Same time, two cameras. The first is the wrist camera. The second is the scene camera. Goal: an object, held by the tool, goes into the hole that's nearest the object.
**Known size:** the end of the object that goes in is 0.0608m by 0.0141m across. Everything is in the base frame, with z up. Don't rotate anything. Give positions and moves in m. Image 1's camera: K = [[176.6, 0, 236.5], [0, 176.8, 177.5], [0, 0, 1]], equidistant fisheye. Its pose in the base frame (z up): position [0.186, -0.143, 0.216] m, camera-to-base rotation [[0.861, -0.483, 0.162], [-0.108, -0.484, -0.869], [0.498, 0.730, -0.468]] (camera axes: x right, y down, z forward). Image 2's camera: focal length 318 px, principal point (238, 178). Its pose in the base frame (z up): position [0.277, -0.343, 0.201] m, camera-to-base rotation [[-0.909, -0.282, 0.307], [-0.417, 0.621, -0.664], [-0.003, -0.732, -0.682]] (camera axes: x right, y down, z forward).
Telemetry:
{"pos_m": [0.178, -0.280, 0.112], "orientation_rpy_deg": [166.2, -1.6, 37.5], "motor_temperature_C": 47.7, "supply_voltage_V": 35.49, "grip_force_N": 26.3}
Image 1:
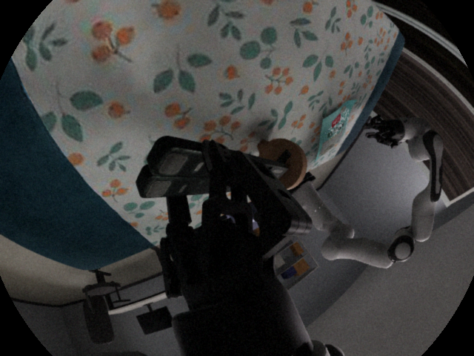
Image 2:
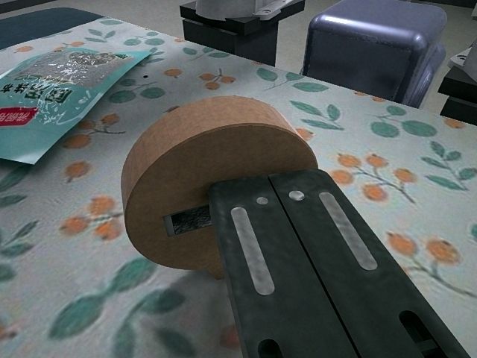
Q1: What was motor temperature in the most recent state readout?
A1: 47.7 C
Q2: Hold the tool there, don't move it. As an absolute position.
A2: [0.178, -0.280, 0.112]
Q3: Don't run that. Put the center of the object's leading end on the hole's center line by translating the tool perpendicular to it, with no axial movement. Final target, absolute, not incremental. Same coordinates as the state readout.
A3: [0.191, -0.267, 0.095]
